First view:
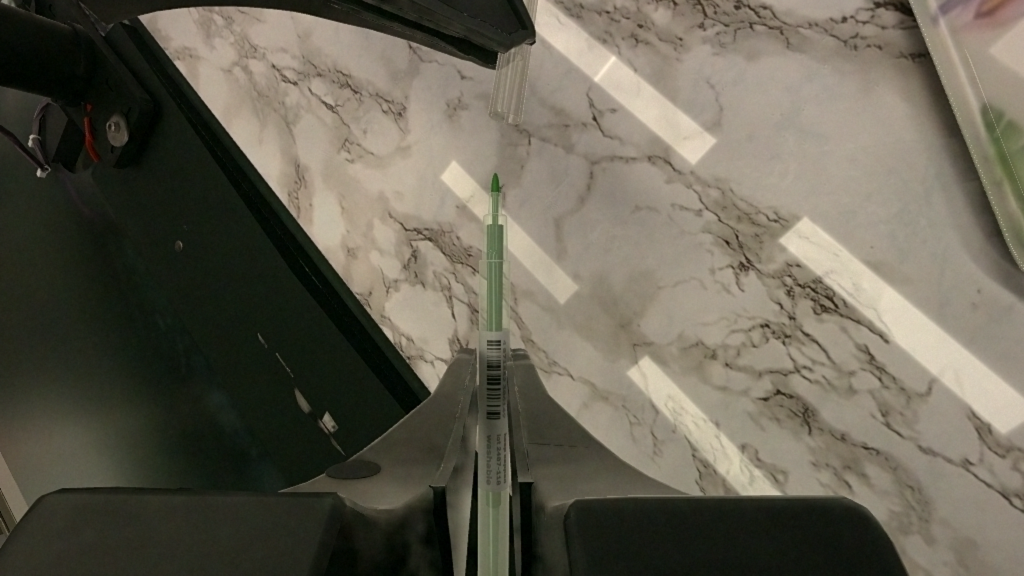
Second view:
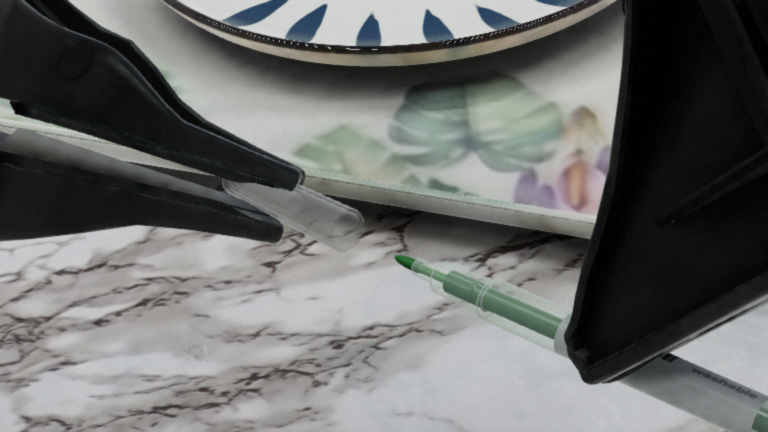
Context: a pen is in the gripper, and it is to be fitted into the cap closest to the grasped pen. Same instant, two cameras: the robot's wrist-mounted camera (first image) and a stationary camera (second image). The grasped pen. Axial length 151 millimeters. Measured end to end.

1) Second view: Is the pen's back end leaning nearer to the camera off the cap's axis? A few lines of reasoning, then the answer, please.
Leading end at (394, 256)
50 mm back along its center line: (574, 336)
If it were straight, that would be at (554, 335)
The difference has a component of 20.5 px further from the camera
At about 2.87 px/mm, that's 20.5 / 2.87 = 7.1 mm
Its back end leans asin(7.1 / 50) = 8° that way, so its leading end points nearer to the camera
So: No
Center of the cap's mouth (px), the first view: (504, 118)
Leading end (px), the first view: (495, 172)
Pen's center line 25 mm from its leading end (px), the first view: (495, 254)
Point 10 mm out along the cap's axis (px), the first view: (500, 150)
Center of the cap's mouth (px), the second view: (347, 230)
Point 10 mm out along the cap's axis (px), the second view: (376, 245)
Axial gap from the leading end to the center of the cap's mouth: 16.7 mm
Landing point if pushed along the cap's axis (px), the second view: (345, 232)
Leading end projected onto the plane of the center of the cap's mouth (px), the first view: (503, 118)
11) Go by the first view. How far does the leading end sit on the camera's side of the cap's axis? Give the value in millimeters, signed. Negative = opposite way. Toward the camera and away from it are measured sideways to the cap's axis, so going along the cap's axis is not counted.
-0.4
